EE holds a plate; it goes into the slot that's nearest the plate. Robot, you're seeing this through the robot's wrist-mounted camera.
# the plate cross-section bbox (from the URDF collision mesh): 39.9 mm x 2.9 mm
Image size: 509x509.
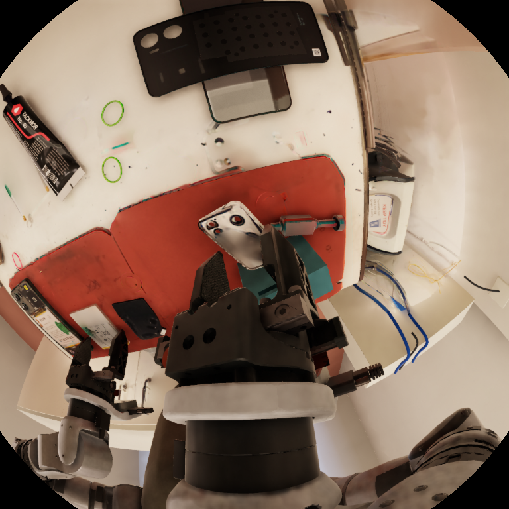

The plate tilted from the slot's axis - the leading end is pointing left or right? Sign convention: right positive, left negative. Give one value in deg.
14
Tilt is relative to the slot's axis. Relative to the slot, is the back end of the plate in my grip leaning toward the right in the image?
No
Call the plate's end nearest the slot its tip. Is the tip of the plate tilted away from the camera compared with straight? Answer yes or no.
yes
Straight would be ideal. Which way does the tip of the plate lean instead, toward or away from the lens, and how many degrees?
Away from the lens, 3°
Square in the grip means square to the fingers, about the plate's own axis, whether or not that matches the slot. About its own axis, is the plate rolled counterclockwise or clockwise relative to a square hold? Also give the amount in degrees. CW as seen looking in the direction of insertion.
clockwise, 15 degrees
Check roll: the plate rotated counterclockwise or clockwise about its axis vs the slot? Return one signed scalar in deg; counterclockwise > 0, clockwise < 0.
-26
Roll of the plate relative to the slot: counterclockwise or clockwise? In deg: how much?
clockwise, 26 degrees
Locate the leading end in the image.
(268, 264)
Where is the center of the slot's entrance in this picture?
(279, 283)
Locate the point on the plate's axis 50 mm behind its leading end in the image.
(227, 223)
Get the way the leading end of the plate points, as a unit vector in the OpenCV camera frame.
[0.60, 0.57, 0.57]
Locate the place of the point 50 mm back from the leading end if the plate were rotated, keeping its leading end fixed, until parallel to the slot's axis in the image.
(241, 212)
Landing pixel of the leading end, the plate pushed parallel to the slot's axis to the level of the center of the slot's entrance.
(279, 283)
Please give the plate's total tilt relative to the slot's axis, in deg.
14 degrees
